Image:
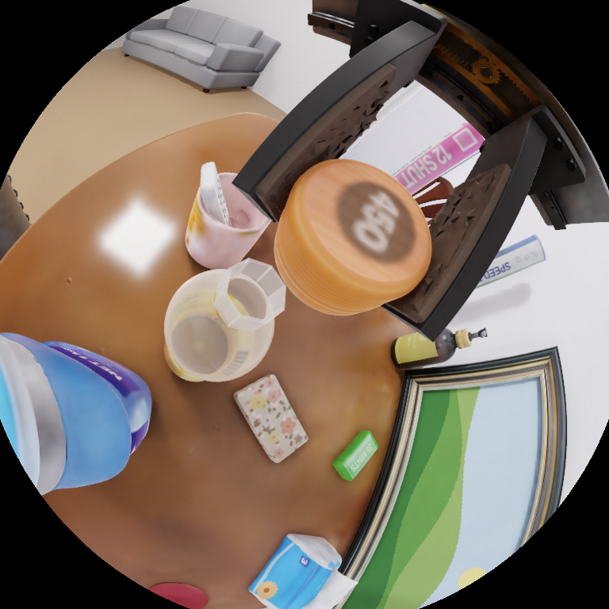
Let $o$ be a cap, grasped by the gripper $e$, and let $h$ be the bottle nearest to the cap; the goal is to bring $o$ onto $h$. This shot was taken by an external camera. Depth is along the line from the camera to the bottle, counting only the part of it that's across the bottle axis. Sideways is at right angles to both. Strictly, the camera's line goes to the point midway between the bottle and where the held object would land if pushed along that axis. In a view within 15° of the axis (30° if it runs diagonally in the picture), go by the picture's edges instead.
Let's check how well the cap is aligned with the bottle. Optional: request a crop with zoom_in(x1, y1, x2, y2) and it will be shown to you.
zoom_in(200, 100, 500, 400)
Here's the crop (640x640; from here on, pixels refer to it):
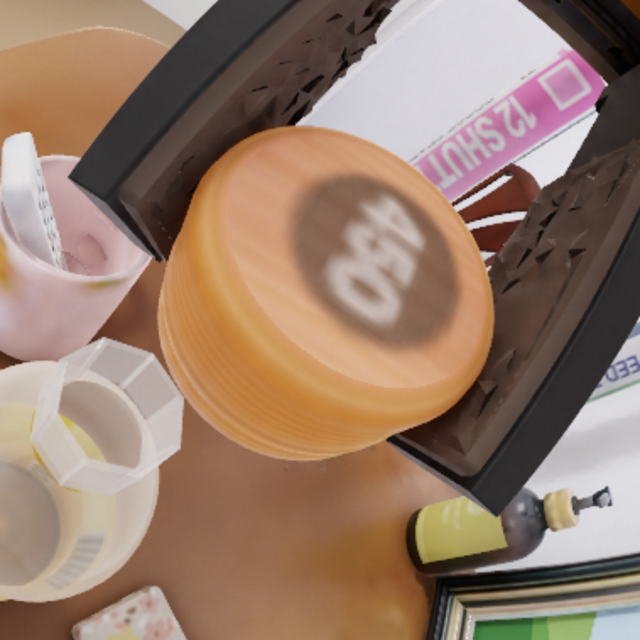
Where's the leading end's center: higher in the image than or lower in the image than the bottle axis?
Lower
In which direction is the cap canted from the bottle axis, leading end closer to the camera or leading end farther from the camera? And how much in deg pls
21° farther
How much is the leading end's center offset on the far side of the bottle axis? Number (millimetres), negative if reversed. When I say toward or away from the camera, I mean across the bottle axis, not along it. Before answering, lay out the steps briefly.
Leading end at [292, 327], bottle at [121, 404]
Gap along the axis ≈ 37.7 mm
Pushed straight on, it lands at [150, 428]
Its miss has a component of 7.8 px farther from the camera
Scale that way ≈ 4.8 px/mm
Offset = 7.8 / 4.8 = 1.6 mm
Final answer: 1.6
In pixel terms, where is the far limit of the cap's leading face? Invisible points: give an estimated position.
[364, 261]
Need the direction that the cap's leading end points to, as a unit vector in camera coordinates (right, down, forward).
[-0.24, 0.18, 0.96]
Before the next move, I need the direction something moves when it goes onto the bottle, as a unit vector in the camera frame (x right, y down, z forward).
[-0.56, 0.30, 0.77]
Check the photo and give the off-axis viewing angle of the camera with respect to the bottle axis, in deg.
32
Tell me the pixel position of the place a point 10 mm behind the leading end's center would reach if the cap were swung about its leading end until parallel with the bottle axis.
[354, 284]
